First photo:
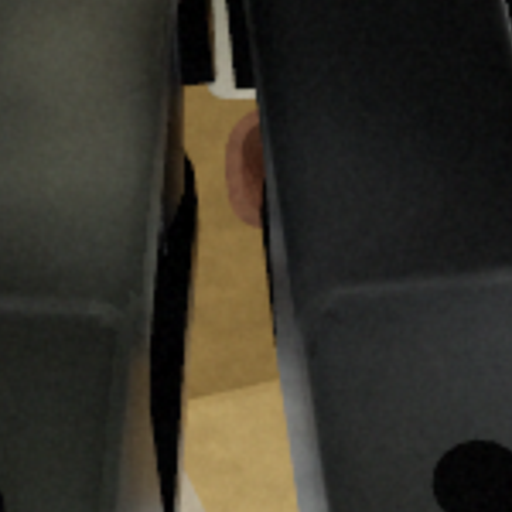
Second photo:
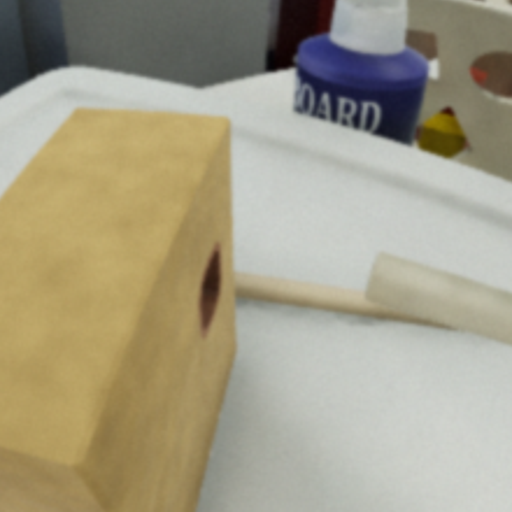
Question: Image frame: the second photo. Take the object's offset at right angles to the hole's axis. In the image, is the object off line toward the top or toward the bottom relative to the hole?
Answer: Toward the top
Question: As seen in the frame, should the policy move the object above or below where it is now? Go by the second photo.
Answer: Below
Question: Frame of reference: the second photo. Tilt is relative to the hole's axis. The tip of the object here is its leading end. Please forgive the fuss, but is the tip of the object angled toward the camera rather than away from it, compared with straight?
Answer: No
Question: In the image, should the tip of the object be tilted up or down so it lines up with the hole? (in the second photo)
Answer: down
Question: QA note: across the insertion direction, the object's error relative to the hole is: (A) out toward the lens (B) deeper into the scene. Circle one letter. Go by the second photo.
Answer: A
